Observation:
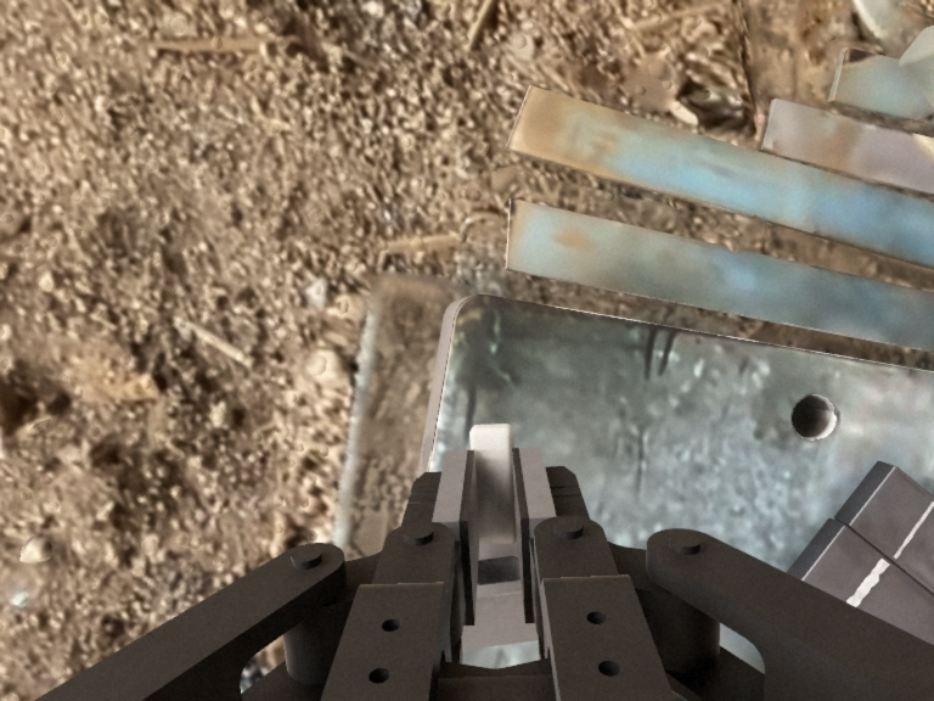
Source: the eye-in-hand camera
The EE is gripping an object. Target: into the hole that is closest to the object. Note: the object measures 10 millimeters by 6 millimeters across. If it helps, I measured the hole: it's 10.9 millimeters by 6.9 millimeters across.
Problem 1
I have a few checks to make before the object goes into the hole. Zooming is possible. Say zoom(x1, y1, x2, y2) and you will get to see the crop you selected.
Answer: zoom(390, 380, 630, 620)
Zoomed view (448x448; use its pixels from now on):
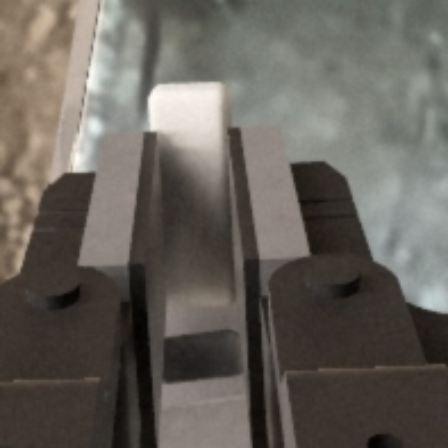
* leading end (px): [200, 301]
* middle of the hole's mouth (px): [198, 356]
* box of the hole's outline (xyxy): [154, 330, 244, 383]
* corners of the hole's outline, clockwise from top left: [154, 340], [236, 330], [244, 372], [159, 383]
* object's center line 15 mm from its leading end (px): [194, 186]
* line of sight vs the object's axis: 69 degrees
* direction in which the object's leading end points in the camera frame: [0.06, 0.99, 0.10]
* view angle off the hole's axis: 39 degrees
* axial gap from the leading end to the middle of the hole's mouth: 7.6 mm
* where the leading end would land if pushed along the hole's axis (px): [202, 340]
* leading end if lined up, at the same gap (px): [196, 316]
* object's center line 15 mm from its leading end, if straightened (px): [196, 216]

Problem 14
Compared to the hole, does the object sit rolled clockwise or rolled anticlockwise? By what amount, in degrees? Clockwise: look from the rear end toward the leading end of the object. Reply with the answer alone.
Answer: clockwise, 12 degrees

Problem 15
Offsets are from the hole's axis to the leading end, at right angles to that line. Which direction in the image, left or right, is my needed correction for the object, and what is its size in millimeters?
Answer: Left, 0.6 mm

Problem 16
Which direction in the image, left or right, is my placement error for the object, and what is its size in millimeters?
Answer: Right, 0.6 mm

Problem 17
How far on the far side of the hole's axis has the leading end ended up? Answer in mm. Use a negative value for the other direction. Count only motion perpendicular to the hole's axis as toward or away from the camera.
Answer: +2.4

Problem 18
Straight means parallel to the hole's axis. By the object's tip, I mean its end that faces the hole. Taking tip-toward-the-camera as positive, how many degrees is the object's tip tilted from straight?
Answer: 27 degrees

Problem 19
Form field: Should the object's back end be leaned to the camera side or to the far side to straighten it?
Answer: The back end should be leaned 27° to the camera side.

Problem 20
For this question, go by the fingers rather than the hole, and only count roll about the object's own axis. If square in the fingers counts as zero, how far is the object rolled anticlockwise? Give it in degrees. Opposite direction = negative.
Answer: -6

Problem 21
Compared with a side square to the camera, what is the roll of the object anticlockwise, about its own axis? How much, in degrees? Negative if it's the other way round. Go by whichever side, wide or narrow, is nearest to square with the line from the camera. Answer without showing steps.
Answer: -7
